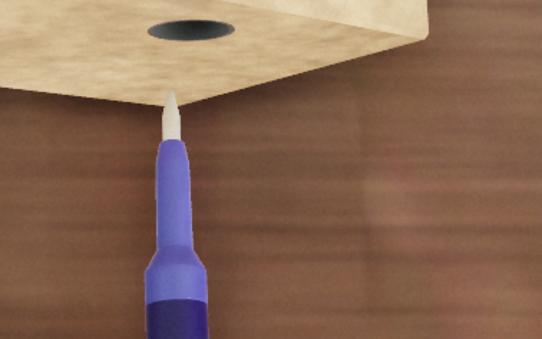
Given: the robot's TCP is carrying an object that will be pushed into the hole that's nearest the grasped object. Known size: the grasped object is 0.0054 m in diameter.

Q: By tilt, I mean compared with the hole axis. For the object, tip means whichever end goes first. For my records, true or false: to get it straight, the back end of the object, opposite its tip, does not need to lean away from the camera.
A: False
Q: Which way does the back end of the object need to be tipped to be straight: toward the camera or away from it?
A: The back end needs to be tipped away from the camera.
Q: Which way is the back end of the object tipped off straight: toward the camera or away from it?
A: The back end is tipped toward the camera.
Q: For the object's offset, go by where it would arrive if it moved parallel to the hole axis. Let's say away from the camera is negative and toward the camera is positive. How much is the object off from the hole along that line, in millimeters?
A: -2.7 mm
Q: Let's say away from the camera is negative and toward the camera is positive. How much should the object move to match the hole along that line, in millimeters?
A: +2.7 mm
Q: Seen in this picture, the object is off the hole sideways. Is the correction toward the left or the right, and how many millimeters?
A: Toward the right, 2.1 mm
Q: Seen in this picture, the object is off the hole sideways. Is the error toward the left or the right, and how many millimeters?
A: Toward the left, 2.1 mm
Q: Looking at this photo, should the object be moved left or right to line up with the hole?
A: It should be moved right.
